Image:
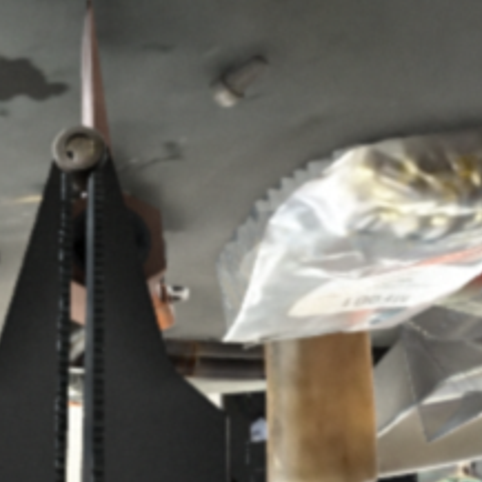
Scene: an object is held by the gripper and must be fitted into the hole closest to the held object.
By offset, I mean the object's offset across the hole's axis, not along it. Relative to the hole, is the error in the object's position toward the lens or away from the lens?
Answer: Away from the lens
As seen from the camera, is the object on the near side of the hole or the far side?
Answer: far
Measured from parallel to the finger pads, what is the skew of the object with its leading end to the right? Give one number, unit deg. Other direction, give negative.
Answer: 8
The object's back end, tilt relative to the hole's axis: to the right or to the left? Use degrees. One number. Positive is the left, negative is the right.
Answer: 7
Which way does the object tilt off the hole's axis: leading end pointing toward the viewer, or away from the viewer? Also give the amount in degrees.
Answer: Away, 10 deg
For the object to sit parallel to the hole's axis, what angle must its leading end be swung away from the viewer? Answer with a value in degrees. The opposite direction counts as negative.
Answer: -10
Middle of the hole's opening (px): [109, 240]
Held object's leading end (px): [89, 183]
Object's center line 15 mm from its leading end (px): [79, 147]
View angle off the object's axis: 17 deg
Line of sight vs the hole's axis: 20 deg
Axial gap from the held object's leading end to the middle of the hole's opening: 1.2 mm
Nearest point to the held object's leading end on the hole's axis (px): [110, 237]
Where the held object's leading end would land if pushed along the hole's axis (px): [88, 186]
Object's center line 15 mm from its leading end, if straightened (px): [99, 131]
